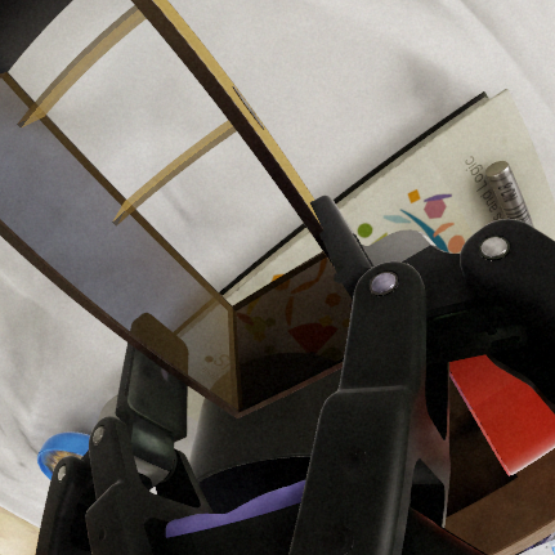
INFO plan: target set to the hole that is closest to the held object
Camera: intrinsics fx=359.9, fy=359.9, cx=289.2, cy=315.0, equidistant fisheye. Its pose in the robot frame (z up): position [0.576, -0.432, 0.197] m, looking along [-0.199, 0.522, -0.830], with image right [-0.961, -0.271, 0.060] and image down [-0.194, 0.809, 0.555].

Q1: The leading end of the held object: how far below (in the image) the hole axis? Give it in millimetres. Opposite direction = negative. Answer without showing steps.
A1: -7.0

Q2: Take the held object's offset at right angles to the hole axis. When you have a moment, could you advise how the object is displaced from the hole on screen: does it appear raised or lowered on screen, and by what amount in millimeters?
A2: Raised, 7.0 mm

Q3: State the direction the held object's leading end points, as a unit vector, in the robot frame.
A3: [-0.74, 0.66, -0.16]

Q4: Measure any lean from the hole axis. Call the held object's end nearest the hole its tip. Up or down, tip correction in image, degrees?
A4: Down 9°

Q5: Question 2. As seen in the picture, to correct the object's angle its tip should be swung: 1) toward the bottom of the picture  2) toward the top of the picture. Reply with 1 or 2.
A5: 1

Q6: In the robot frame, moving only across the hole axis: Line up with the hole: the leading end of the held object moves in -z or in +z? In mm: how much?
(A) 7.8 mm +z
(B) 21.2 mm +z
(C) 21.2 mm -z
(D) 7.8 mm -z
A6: A

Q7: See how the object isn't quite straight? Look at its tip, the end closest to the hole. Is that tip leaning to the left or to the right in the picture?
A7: Left

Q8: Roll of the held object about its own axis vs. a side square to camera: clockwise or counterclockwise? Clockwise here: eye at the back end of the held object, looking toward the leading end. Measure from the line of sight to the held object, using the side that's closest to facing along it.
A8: clockwise
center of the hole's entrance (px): (454, 464)
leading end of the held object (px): (295, 324)
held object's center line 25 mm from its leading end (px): (258, 282)
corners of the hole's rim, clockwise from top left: (400, 451), (477, 404), (518, 477), (425, 527)
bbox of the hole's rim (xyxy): [400, 404, 518, 527]
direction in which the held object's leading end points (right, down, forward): [0.52, 0.58, 0.62]
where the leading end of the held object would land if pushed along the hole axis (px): (438, 461)
